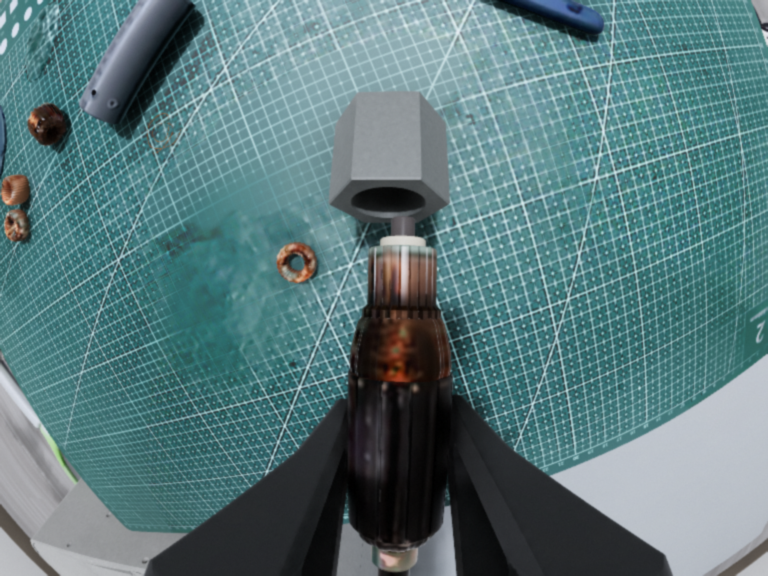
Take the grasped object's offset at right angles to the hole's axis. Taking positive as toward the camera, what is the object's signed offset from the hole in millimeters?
-4 mm
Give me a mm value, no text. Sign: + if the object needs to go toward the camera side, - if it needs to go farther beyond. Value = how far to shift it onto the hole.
4
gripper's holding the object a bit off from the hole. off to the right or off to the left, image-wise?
to the right
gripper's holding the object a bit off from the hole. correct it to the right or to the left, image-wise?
to the left
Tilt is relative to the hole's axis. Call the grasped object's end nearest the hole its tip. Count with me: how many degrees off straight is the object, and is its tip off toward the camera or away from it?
9.5 degrees, toward the camera.
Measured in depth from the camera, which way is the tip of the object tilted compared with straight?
Toward the camera
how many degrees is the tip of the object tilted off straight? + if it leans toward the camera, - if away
+9.5°
